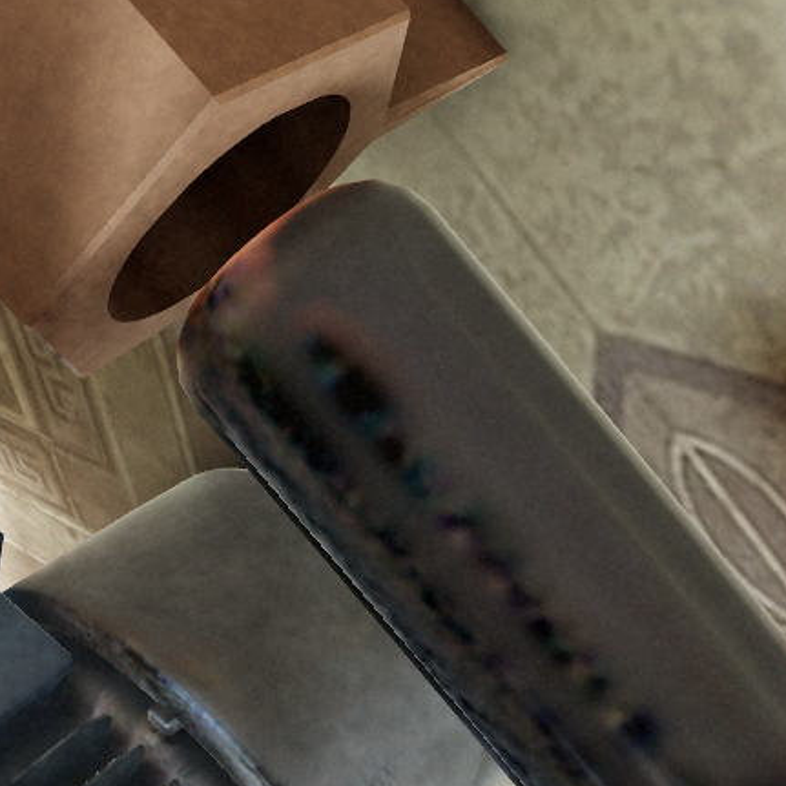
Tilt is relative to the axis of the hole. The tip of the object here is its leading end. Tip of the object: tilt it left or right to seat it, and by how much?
Left by 2°
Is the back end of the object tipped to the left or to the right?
left
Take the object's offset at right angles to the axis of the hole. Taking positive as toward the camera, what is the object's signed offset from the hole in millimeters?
+5 mm
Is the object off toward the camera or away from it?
toward
